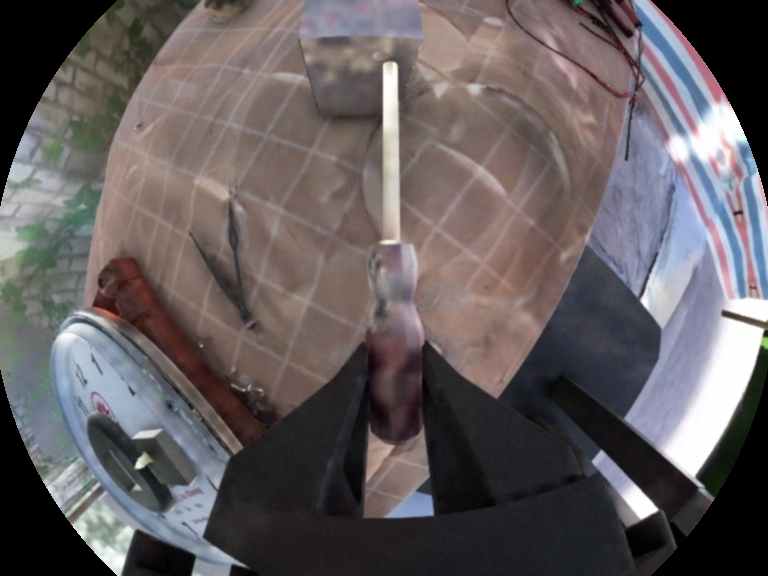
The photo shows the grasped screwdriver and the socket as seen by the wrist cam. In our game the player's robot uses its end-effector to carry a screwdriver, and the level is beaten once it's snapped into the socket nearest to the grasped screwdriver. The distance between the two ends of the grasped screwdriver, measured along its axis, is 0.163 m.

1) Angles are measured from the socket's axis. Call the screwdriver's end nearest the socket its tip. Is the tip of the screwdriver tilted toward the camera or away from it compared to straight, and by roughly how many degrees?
Away from the camera, 2°

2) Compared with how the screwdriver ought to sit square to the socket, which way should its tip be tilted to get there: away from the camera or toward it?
Toward it

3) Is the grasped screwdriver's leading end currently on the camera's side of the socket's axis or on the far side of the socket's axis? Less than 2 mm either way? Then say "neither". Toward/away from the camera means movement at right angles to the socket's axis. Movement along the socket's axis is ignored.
Far side

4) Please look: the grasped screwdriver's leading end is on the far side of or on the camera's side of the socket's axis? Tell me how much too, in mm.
Far side, 4 mm
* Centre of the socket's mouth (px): (381, 55)
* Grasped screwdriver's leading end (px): (390, 65)
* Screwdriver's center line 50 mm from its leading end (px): (395, 163)
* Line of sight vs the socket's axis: 49 deg
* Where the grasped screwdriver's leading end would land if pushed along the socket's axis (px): (389, 60)
